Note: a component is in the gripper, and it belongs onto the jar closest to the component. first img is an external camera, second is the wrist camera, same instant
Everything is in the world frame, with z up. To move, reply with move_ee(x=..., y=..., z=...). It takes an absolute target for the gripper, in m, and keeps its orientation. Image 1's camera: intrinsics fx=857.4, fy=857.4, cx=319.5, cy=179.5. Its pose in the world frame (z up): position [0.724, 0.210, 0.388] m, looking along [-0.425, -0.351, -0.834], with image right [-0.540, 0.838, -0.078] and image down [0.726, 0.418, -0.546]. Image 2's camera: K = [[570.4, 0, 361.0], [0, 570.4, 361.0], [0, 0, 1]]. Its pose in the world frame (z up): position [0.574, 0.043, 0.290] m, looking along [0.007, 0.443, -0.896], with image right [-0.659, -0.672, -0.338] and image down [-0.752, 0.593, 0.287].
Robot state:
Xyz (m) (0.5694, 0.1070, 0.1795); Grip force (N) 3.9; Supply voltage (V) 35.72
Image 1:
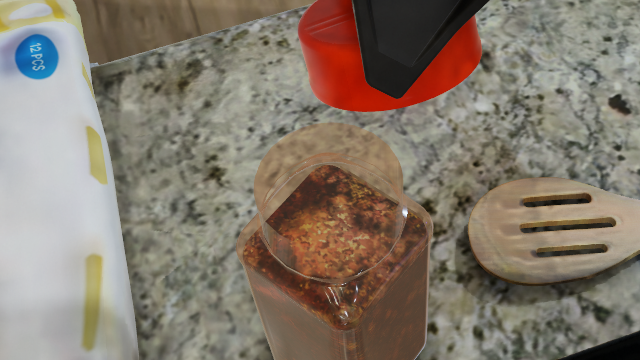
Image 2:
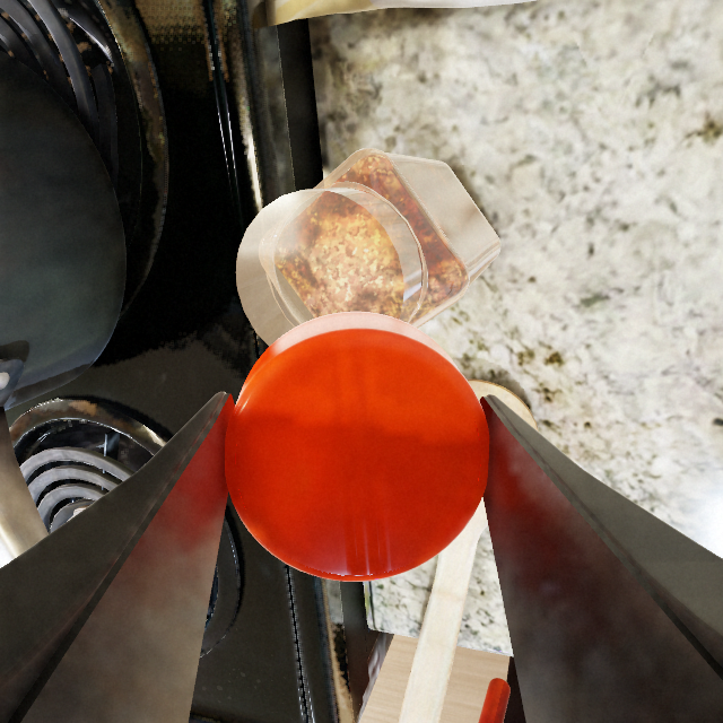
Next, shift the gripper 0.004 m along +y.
move_ee(x=0.5694, y=0.1110, z=0.1795)
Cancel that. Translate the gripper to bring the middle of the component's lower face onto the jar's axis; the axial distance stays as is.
move_ee(x=0.6053, y=0.1017, z=0.1795)
